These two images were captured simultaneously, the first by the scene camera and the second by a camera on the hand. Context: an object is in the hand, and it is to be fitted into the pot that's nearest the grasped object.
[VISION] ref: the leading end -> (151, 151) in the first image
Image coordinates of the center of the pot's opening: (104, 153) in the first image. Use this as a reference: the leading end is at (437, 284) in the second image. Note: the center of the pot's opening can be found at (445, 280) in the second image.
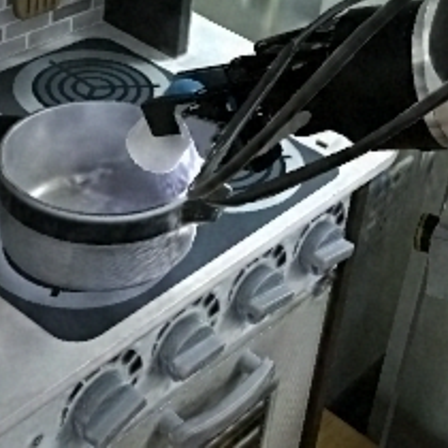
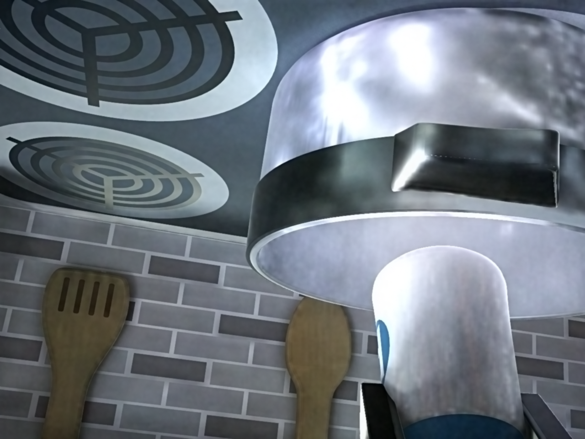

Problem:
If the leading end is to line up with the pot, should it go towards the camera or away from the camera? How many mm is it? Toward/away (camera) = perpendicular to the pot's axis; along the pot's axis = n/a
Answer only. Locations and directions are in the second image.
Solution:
away, 28.4 mm
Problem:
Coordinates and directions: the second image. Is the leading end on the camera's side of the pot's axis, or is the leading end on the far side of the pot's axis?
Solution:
camera's side
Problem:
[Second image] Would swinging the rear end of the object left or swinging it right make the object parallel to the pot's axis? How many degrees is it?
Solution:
left, 7°
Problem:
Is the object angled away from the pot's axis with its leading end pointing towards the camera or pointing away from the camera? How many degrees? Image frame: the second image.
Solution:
away, 26°
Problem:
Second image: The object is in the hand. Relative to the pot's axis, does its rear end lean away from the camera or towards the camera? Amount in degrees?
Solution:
towards, 26°
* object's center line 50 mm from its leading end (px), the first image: (189, 100)
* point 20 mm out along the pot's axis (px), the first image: (105, 125)
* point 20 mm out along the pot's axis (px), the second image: (443, 345)
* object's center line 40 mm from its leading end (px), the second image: (454, 422)
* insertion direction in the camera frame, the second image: [0.10, -0.94, 0.32]
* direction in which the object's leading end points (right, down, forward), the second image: [0.05, -0.71, 0.71]
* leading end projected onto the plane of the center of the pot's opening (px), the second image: (438, 253)
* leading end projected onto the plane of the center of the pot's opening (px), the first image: (150, 163)
